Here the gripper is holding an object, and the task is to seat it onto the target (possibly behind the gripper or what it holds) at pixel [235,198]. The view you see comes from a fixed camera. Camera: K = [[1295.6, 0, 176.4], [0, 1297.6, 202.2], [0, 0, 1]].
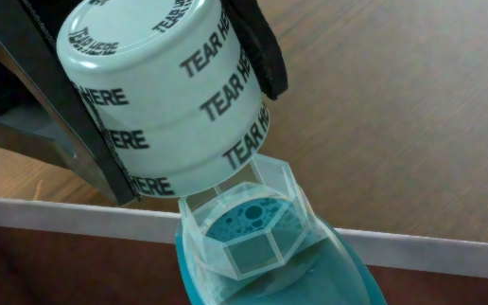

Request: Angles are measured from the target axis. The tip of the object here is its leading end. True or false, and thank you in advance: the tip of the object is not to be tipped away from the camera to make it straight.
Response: False
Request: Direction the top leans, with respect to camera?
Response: Away from the camera.
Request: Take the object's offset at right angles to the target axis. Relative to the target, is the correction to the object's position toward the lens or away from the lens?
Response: Away from the lens
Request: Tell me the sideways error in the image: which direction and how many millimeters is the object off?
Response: Left, 2.8 mm
